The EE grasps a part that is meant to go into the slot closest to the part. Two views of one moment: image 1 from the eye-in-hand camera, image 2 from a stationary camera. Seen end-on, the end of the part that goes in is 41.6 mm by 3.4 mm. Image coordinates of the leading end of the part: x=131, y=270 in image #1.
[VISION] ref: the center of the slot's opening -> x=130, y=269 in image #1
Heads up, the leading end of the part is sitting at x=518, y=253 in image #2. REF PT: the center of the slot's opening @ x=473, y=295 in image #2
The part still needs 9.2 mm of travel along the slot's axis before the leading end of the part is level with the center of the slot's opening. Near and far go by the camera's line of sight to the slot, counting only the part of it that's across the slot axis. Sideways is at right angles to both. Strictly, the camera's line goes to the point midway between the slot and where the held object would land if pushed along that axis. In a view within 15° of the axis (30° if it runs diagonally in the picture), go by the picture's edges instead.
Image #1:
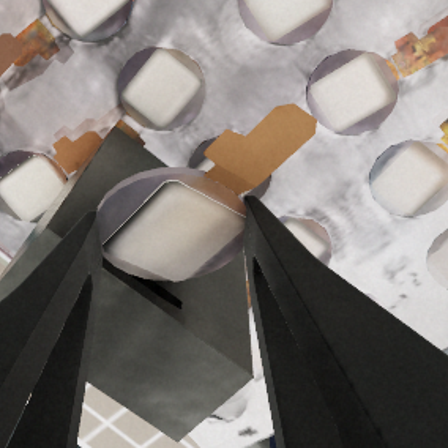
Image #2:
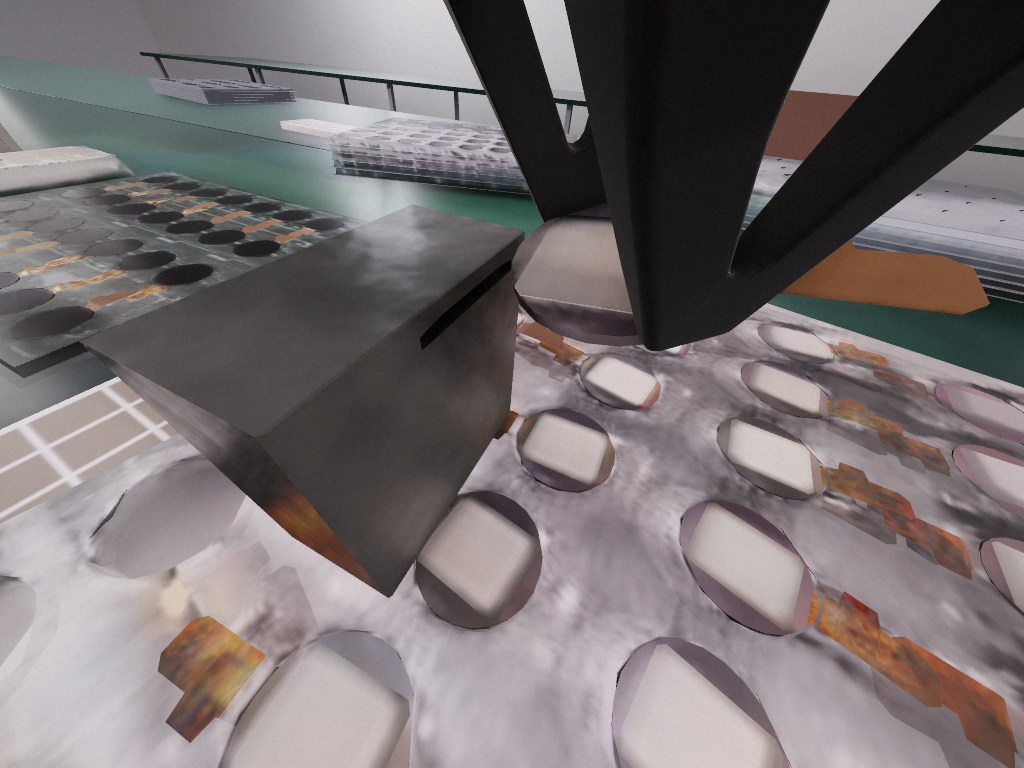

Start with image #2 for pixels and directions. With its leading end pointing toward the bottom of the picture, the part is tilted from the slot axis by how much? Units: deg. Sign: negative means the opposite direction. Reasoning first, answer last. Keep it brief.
Leading end at x=518, y=253
50 mm back along its center line: x=801, y=269
If it were straight, that would be at x=775, y=318
The difference has a component of 52.5 px toward the top of the picture
At about 6.61 px/mm, that's 52.5 / 6.61 = 7.9 mm
Its rear end leans asin(7.9 / 50) = 9° that way, so its leading end points toward the bottom of the picture
Answer: 9
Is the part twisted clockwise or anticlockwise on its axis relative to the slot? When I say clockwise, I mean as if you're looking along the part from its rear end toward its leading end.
anticlockwise
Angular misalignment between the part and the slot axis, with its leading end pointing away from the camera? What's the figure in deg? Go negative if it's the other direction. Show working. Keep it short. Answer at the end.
If it were straight, the part would be seen about 69° from end-on
It's seen about 67° from end-on
Its rear end leans 69 - 67 = 2° nearer to the camera, so its leading end points further from the camera
Answer: 2
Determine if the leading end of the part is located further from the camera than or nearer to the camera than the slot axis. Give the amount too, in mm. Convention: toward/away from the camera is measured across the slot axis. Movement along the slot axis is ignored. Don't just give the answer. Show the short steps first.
Image #2: leading end at x=518, y=253, slot at x=473, y=295
Image #1: leading end at x=131, y=270, slot at x=130, y=269
Let g be the gap along the axis, d the offset away from image #2's camera, and s the offset downward in image #2
s ≈ -11.6 mm
In image #2 it looks 6.9 mm out along the axis: 0.9 g + 0.44 d + 0.03 s = 6.9
In image #1 it looks 0.3 mm across the axis (right is positive): -0.99 d + 0.16 s = 0.3
Solving: g = 9.1 mm, d = -2.2 mm
Answer: nearer, 2.2 mm
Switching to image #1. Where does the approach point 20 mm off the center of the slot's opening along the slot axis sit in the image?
x=169, y=229
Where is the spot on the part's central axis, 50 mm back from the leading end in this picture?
x=242, y=162
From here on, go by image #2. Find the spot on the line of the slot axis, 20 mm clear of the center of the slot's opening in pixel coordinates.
x=551, y=319
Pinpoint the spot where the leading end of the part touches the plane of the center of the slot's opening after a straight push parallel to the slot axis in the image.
x=481, y=243
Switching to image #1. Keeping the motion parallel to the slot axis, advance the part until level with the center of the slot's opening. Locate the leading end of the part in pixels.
x=112, y=290
